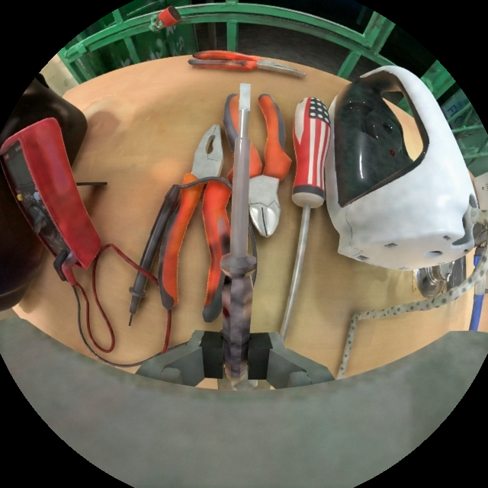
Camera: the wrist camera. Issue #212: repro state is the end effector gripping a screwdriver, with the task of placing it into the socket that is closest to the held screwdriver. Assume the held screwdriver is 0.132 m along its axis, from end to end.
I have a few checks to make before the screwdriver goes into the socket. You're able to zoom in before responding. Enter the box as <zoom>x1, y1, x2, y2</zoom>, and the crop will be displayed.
<zoom>190, 310, 300, 420</zoom>
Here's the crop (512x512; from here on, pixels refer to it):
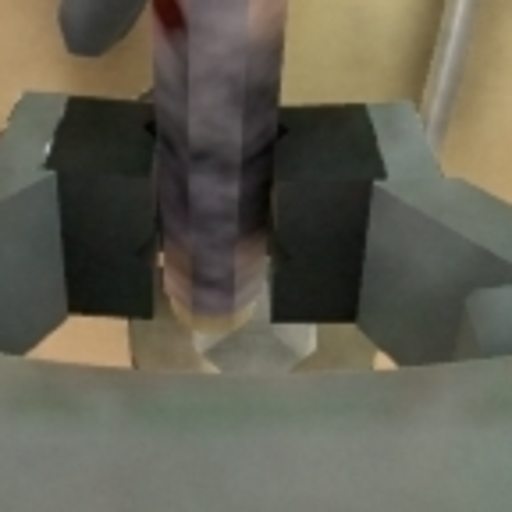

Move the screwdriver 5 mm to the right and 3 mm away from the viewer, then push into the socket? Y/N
Yes. It's already straight, so go ahead.
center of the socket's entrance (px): (254, 327)
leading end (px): (213, 304)
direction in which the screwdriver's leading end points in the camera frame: [-0.04, 0.95, 0.32]
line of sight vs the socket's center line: 30°
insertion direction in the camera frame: [-0.03, 0.95, 0.30]
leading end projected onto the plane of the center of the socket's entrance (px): (213, 343)
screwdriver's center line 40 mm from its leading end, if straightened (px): (213, 82)
